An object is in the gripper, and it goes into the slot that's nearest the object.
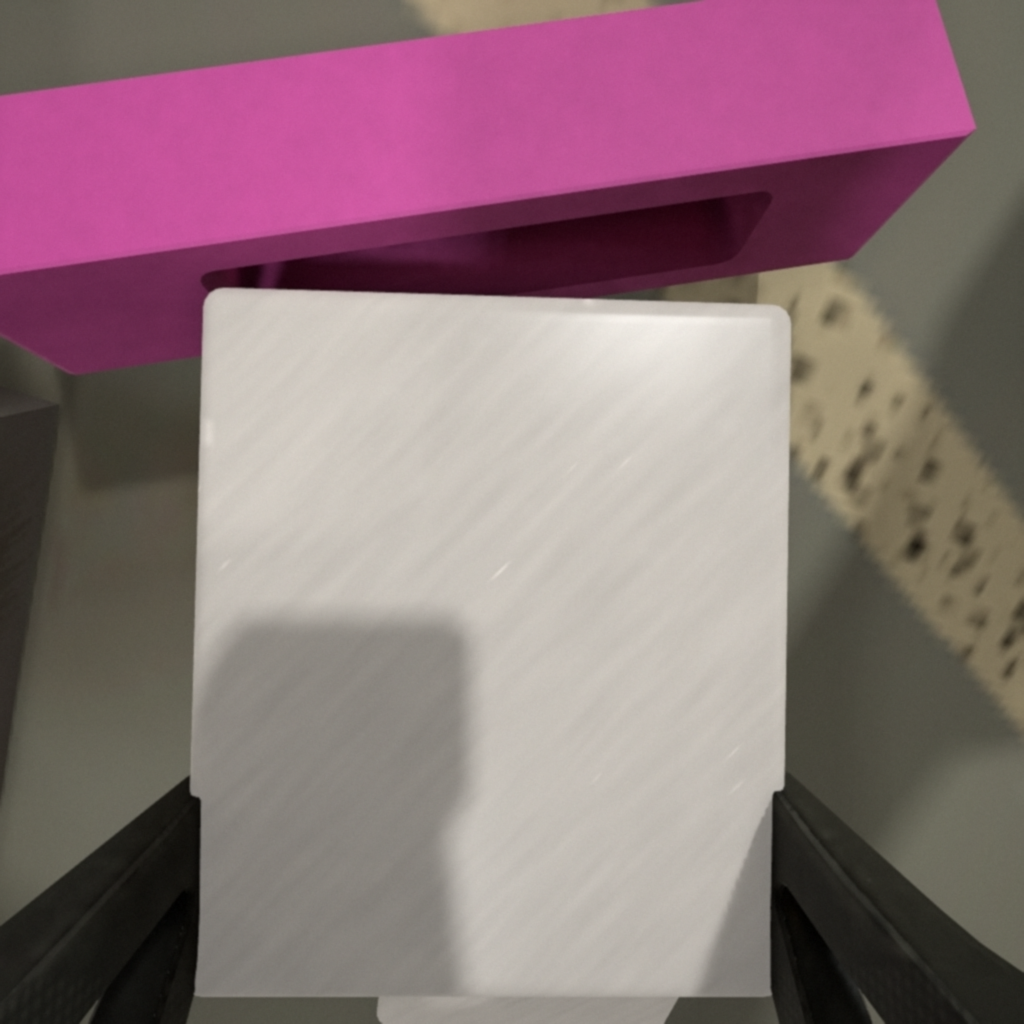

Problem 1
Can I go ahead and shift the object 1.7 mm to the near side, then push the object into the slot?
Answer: Not yet. That move goes the wrong way. Tilt the object's rear end 10.8° right and 8.0° to the near side, pivoting on its leading end. Move the object 1.7 mm to the far side. Then guide it straight in.
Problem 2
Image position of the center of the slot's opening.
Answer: (491, 267)
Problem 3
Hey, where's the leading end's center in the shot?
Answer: (500, 311)
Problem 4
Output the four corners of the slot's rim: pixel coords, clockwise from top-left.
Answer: (191, 274), (780, 188), (733, 261), (247, 334)
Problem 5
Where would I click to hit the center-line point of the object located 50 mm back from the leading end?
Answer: (494, 637)
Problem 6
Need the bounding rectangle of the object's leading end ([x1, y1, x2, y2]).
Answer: [200, 282, 794, 335]
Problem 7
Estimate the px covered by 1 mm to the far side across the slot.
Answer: 3.4
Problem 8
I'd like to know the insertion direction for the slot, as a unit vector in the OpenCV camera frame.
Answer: [-0.16, -0.97, 0.16]
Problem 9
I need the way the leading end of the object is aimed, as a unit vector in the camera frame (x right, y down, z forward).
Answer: [0.02, -1.00, 0.01]
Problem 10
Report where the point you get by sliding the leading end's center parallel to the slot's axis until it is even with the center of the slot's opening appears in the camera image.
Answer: (492, 261)
